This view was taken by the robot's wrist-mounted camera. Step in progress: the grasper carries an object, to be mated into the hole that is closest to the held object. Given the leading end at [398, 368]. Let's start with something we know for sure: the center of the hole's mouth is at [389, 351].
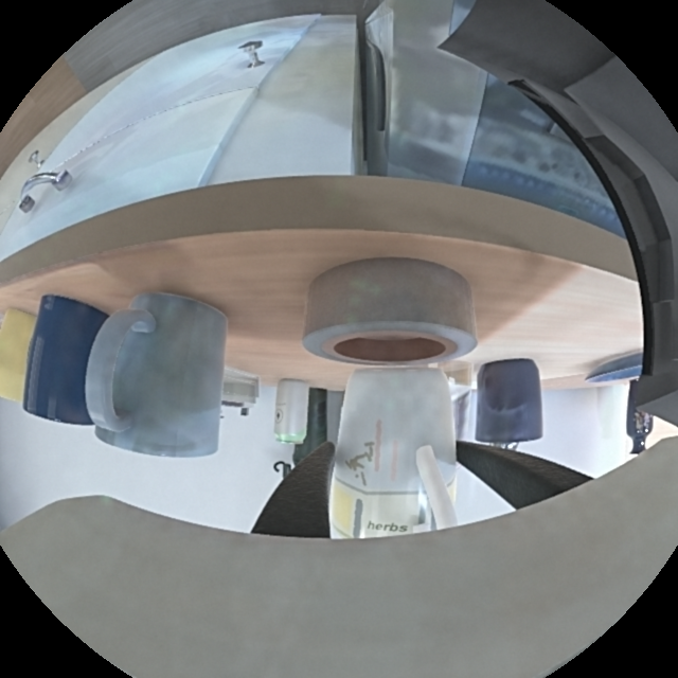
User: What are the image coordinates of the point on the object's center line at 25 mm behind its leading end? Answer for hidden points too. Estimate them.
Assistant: [397, 415]

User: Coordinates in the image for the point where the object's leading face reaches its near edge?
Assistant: [399, 370]

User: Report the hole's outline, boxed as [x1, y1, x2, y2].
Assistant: [333, 335, 445, 361]

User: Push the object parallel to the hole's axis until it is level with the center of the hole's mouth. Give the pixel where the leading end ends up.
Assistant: [398, 354]

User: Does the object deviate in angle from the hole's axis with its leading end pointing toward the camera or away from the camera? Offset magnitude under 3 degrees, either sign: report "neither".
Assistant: toward

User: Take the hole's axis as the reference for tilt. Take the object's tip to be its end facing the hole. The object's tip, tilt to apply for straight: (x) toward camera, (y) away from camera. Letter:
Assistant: y

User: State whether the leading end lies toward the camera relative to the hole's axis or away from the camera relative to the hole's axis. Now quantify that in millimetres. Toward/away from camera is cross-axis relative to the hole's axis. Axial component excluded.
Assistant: Can't tell exactly from this view: somewhere between 1.0 mm away and 11.0 mm away. I'd look again from closer, or from another side.

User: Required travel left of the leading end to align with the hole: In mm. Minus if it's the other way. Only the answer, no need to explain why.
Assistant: 4.5
